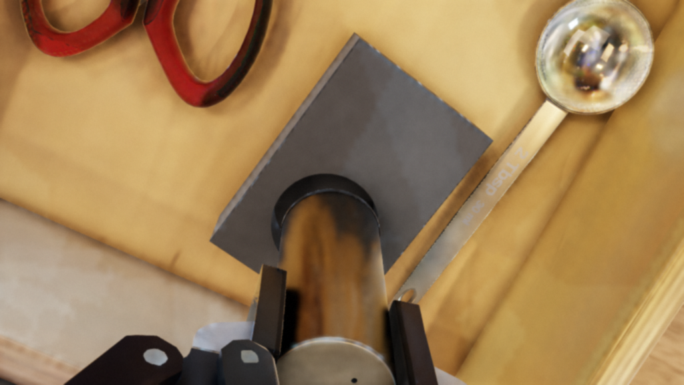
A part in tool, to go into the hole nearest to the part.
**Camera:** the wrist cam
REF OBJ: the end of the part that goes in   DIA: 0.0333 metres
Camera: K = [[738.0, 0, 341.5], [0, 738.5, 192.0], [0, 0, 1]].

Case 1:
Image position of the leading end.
(330, 233)
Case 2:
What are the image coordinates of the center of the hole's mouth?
(325, 225)
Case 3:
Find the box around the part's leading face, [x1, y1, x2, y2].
[280, 188, 379, 275]
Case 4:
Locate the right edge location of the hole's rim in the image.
(378, 222)
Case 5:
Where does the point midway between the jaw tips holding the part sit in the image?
(331, 312)
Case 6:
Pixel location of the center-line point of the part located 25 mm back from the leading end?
(330, 272)
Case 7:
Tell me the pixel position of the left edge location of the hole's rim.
(271, 229)
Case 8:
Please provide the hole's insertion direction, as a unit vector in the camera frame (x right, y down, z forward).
[-0.04, -0.27, 0.96]
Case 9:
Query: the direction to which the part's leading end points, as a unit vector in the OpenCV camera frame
[-0.02, -0.43, 0.90]
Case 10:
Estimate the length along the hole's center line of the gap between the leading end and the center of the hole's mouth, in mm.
17.1
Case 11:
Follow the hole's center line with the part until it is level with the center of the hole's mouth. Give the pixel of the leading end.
(329, 217)
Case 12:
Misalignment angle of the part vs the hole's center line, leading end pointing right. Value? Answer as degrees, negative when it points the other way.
1.5
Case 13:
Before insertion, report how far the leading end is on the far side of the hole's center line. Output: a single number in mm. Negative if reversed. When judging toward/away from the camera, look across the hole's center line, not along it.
-3.0
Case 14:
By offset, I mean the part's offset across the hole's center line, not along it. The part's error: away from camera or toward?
Toward the camera.
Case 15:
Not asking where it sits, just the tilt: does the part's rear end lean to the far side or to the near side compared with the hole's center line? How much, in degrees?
10.0° to the far side
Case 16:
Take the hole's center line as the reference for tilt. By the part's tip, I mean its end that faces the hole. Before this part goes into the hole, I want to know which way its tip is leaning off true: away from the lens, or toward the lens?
Toward the lens
